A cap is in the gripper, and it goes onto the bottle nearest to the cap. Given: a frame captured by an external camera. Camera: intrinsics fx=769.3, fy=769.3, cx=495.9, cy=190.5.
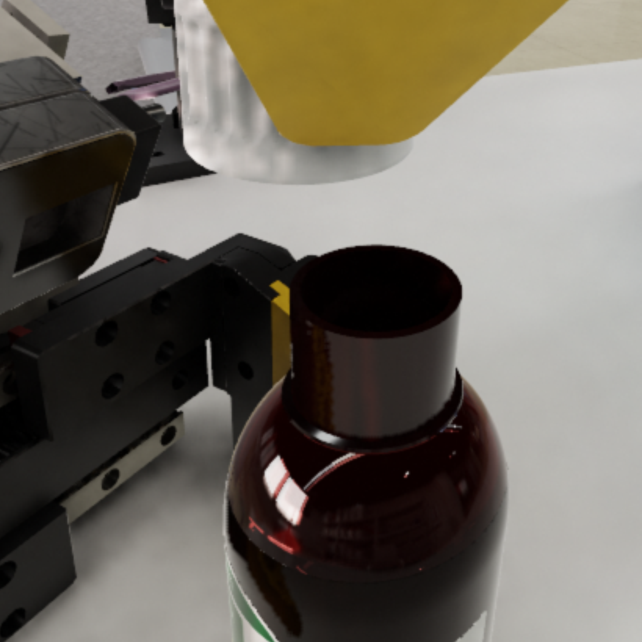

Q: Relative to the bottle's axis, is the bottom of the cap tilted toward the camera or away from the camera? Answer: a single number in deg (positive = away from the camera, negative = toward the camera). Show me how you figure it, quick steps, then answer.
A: Bottom at (302, 139)
10 mm back along its center line: (301, 67)
If it were straight, that would be at (301, 67)
The difference has a component of 0.2 px away from the camera
At about 2.3 px/mm, that's 0.2 / 2.3 = 0.1 mm
Its top leans asin(0.1 / 10) = 1° that way, so its bottom points toward the camera
=> -1
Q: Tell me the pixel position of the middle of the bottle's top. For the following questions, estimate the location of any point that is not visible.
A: (377, 287)
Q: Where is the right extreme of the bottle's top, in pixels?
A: (462, 285)
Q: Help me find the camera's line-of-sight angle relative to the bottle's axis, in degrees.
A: 57 degrees
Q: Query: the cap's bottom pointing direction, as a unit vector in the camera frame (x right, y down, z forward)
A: [-0.08, 0.90, 0.42]
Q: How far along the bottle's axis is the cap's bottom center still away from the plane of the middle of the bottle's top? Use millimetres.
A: 23.5 mm
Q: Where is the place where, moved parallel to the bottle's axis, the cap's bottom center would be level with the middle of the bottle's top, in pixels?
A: (305, 286)
